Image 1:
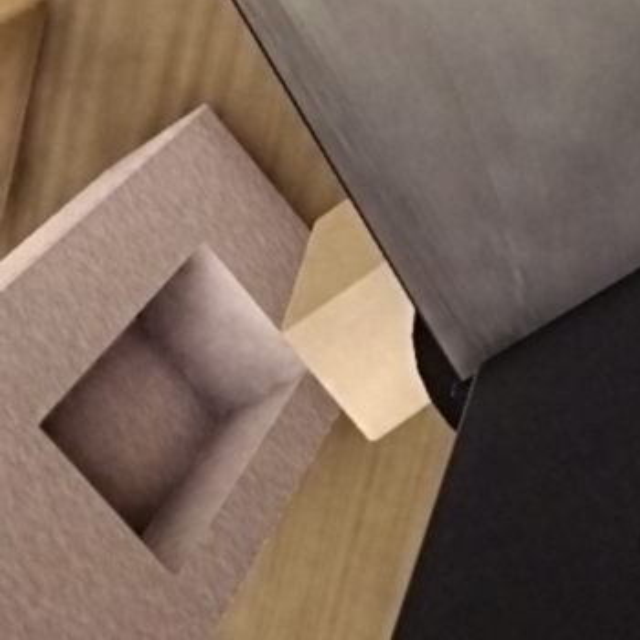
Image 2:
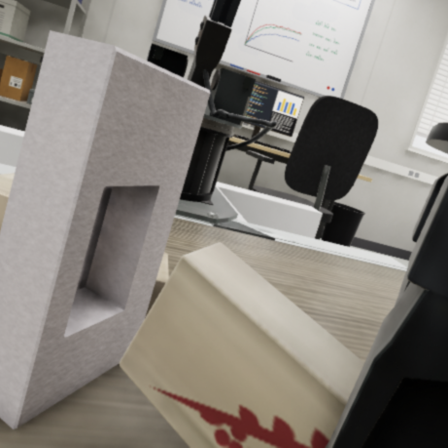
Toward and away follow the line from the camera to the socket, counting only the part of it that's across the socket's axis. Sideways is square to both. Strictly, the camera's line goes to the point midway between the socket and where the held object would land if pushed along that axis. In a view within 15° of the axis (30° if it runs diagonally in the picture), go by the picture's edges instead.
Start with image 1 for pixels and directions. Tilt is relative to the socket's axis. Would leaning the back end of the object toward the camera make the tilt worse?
No
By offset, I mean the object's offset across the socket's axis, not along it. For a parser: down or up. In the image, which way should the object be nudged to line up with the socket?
up
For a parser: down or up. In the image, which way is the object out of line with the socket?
down
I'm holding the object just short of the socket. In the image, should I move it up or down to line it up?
up
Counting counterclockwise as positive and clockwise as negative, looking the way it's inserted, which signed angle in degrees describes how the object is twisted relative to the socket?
3°
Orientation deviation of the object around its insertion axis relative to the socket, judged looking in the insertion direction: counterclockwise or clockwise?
counterclockwise
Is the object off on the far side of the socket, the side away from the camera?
Yes
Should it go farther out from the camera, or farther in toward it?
Farther in toward the camera, 2.6 mm.
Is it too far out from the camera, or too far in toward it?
Too far out from the camera, 2.6 mm.
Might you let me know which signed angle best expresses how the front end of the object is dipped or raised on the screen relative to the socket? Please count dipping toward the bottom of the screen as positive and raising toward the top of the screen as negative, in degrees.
+4°
